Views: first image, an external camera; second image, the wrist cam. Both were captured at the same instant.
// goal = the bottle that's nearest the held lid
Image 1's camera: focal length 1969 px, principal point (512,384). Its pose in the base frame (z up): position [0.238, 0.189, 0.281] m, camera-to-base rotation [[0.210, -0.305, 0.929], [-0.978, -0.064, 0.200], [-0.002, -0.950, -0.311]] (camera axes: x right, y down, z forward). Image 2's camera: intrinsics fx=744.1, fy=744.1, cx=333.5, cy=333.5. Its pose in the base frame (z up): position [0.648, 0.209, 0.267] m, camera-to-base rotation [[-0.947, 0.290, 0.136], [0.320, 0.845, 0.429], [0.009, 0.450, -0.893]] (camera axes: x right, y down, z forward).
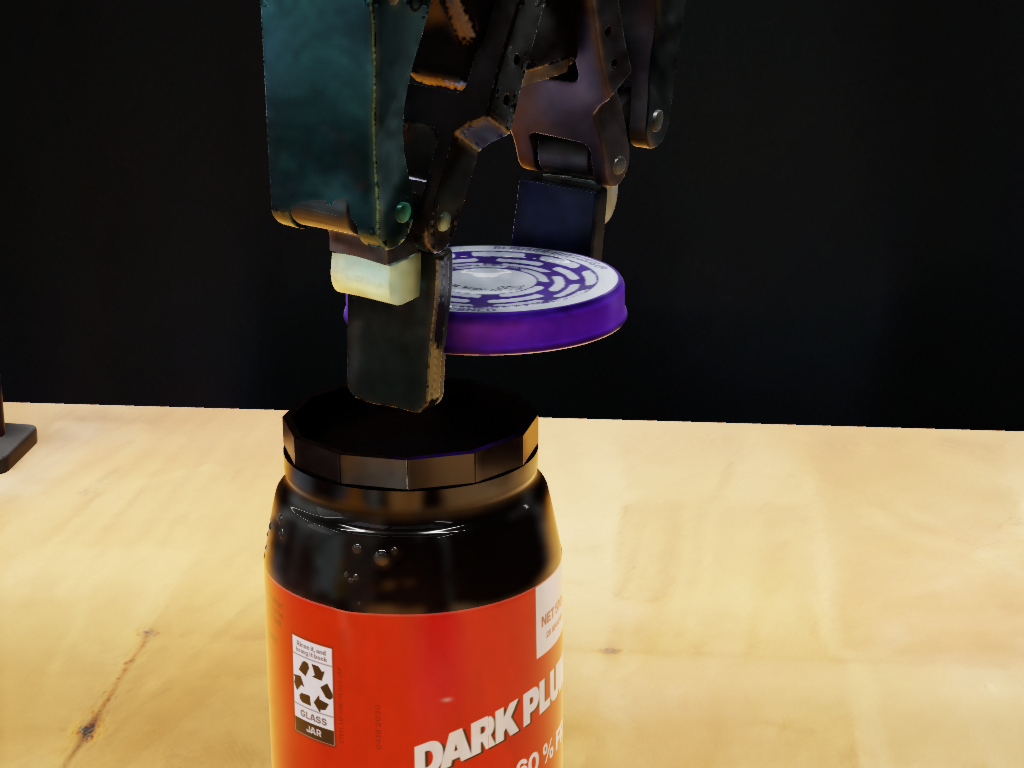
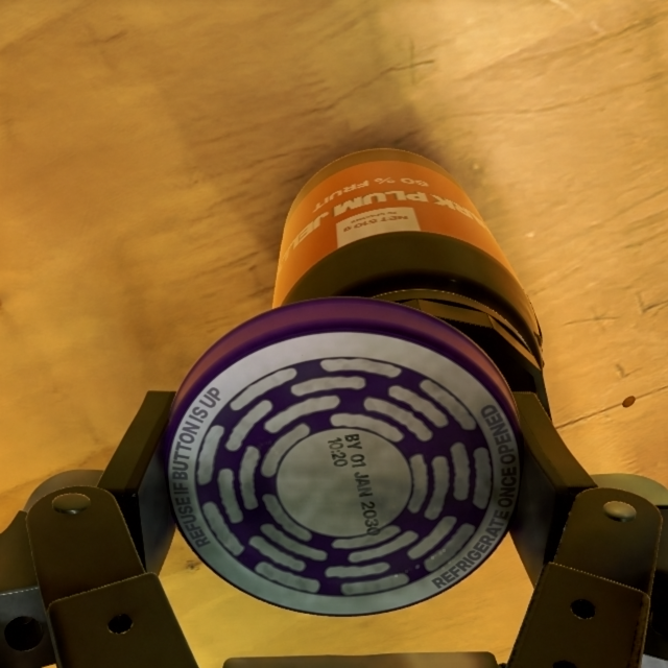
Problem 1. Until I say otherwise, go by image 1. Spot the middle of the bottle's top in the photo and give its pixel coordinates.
(411,414)
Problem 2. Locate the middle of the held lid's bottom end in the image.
(485,315)
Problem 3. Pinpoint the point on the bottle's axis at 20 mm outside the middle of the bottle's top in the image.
(410,333)
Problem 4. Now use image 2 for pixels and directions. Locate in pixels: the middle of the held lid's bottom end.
(343,456)
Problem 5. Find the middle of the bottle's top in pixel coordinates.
(418,435)
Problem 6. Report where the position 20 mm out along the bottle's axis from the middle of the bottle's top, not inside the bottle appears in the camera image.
(429,493)
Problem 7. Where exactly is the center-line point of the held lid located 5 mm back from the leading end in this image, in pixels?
(343,472)
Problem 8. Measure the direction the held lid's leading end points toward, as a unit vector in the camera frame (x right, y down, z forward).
[0.00, -0.45, 0.89]
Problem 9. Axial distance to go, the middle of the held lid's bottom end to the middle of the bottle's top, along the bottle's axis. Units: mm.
21.5 mm
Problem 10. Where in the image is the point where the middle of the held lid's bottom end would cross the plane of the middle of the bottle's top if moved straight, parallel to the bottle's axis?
(341,396)
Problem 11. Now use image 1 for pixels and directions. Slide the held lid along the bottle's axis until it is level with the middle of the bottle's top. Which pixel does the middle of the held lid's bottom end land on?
(486,401)
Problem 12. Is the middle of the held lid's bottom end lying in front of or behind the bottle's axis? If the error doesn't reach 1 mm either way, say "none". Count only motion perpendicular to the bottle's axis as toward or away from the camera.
behind
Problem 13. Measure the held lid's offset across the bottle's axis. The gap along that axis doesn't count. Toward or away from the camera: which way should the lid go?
Toward the camera
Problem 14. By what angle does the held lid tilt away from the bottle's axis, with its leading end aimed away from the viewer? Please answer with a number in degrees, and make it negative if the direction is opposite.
-1
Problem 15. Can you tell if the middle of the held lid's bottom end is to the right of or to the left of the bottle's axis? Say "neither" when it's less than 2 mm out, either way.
right
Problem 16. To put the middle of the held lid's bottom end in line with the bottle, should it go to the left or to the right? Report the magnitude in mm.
17.6 mm left
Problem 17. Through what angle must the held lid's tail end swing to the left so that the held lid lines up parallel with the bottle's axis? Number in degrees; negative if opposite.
0
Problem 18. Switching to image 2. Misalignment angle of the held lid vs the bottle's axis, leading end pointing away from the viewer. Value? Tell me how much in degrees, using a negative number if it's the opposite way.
0
